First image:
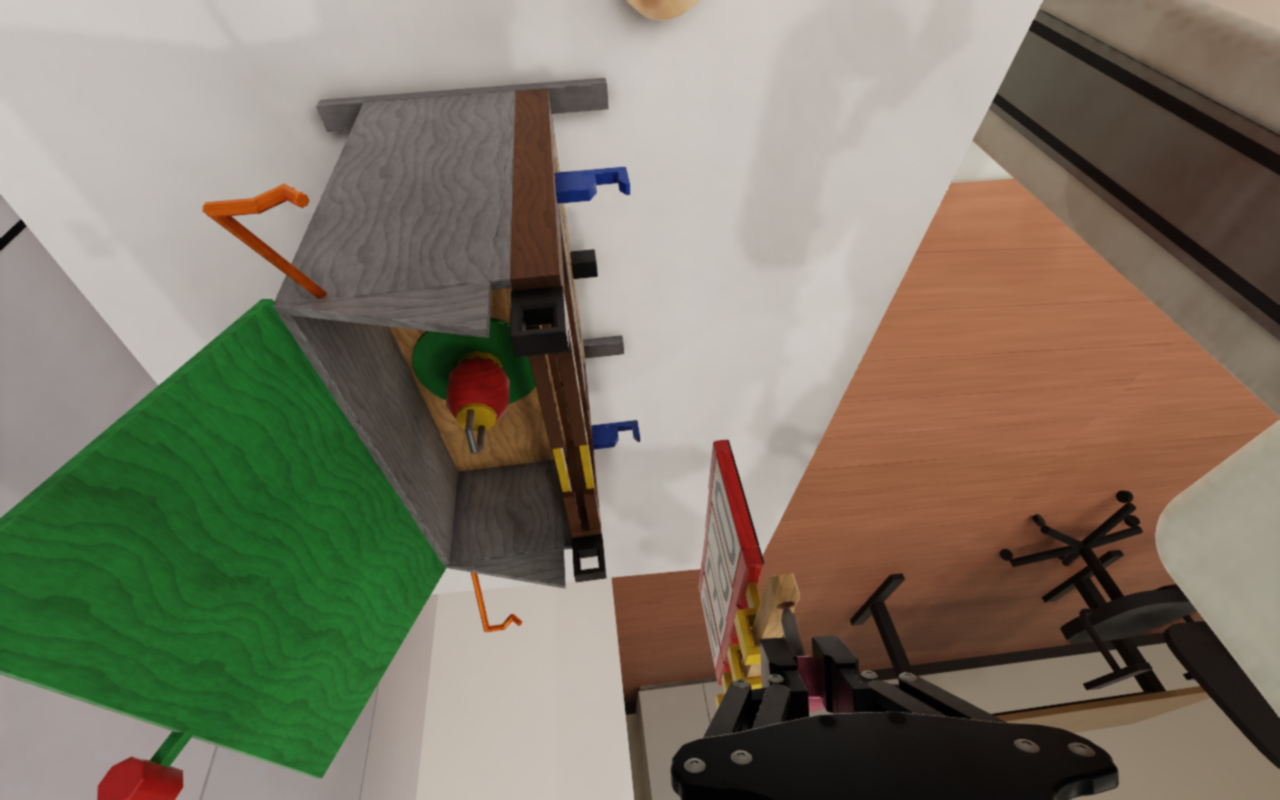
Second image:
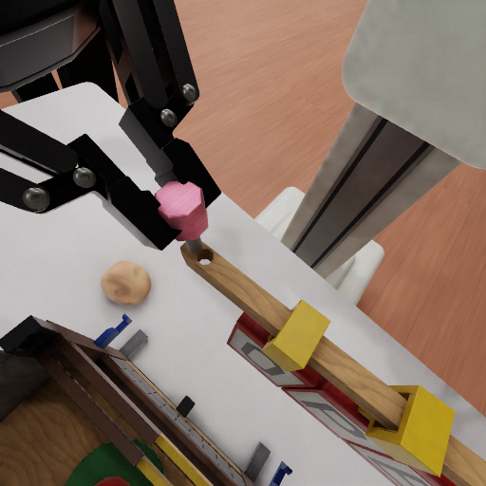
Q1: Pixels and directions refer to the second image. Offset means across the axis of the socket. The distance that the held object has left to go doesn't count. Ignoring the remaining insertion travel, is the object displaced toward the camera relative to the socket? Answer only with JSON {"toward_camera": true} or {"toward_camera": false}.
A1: {"toward_camera": false}

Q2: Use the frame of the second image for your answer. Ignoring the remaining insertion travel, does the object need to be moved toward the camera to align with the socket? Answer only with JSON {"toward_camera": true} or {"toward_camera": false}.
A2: {"toward_camera": true}

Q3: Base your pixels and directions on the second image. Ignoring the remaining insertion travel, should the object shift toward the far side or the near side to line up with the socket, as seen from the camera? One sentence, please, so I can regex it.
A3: It should shift toward the near side.

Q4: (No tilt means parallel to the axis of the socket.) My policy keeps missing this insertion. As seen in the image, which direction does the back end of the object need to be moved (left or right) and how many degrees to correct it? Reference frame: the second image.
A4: Right, 8 degrees

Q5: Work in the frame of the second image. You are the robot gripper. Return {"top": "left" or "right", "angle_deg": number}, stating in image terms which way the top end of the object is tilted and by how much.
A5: {"top": "left", "angle_deg": 8}

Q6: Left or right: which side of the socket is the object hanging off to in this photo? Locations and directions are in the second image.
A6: left

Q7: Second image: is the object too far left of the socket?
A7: yes

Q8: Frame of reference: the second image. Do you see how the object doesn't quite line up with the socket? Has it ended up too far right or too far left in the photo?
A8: It's ended up too far left.
